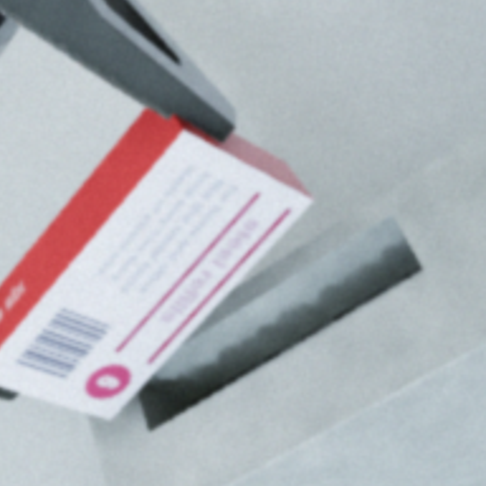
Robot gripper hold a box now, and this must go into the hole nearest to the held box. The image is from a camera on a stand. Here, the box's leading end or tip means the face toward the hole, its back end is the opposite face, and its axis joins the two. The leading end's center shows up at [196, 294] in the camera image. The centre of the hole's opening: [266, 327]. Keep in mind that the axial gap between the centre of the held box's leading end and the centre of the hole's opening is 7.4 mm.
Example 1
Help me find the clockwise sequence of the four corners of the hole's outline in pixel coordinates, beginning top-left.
[133, 376], [392, 213], [423, 269], [148, 432]
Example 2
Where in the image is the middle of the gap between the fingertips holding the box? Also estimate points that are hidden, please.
[121, 259]
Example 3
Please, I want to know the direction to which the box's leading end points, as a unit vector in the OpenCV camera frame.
[0.76, 0.37, 0.53]
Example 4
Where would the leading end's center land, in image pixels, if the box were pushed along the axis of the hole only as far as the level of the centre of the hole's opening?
[215, 306]
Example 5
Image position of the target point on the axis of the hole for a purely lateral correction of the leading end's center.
[247, 315]
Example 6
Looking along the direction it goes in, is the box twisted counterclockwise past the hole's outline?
Yes.
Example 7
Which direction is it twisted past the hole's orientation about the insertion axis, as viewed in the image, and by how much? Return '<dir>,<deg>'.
counterclockwise,10
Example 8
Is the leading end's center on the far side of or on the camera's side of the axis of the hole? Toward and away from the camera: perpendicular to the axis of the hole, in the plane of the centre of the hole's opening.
Far side
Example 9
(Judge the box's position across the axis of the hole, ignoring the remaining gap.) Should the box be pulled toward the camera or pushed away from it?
pulled
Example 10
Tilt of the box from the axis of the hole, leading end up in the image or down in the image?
Up
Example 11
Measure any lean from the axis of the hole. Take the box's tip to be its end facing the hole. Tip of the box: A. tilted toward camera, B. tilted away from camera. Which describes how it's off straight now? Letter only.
A
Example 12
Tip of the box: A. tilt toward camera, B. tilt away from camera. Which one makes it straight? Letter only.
B
